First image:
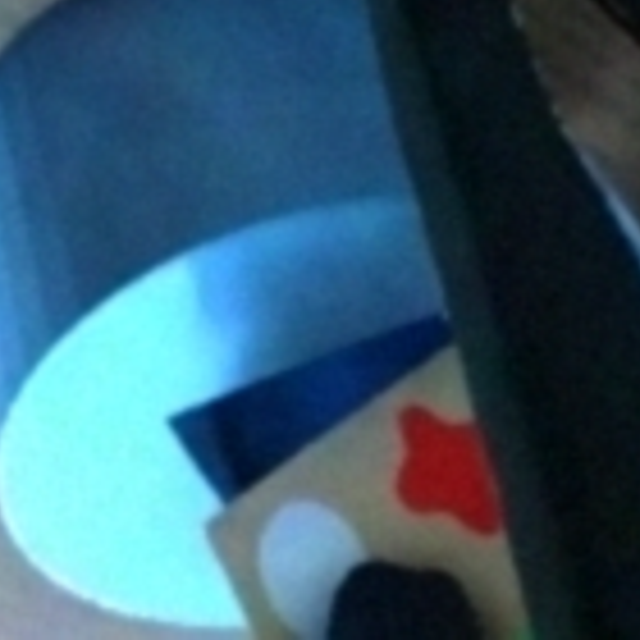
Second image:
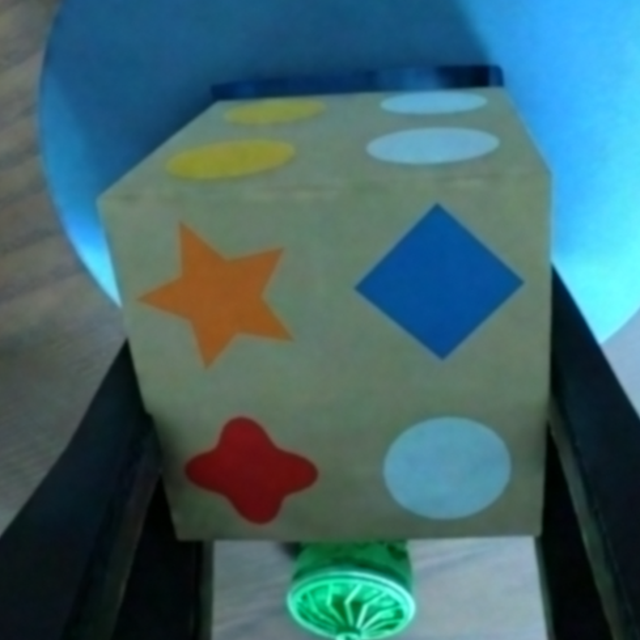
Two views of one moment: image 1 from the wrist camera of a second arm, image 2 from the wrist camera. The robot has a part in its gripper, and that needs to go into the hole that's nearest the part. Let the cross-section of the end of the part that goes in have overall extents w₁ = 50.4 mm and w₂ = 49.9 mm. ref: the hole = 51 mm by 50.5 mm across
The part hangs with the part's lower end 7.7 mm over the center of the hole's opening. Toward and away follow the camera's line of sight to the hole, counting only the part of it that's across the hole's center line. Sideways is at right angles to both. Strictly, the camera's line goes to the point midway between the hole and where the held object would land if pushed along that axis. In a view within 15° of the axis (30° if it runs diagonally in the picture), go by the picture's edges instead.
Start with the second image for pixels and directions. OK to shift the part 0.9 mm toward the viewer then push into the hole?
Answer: No. Swing the part's rear end 13° away from the viewer, pivoting on its leading end. Then make that move, and slide it straight in.
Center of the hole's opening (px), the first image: (346, 439)
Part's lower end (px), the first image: (364, 496)
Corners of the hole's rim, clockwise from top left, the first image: (160, 416), (449, 307), (522, 460), (257, 555)
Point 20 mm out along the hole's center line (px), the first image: (409, 591)
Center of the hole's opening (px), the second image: (365, 200)
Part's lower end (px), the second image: (365, 228)
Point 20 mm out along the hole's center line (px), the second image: (359, 265)
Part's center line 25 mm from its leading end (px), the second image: (355, 290)
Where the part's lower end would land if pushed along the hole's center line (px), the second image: (367, 204)
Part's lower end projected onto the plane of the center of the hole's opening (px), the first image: (341, 441)
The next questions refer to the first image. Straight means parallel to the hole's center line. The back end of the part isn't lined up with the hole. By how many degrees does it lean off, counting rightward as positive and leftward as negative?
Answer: +13°
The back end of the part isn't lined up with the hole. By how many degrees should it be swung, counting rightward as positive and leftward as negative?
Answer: -13°
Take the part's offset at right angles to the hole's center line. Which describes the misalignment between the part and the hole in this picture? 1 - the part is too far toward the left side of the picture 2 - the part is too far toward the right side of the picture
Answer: 1
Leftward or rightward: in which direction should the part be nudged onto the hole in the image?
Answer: Rightward
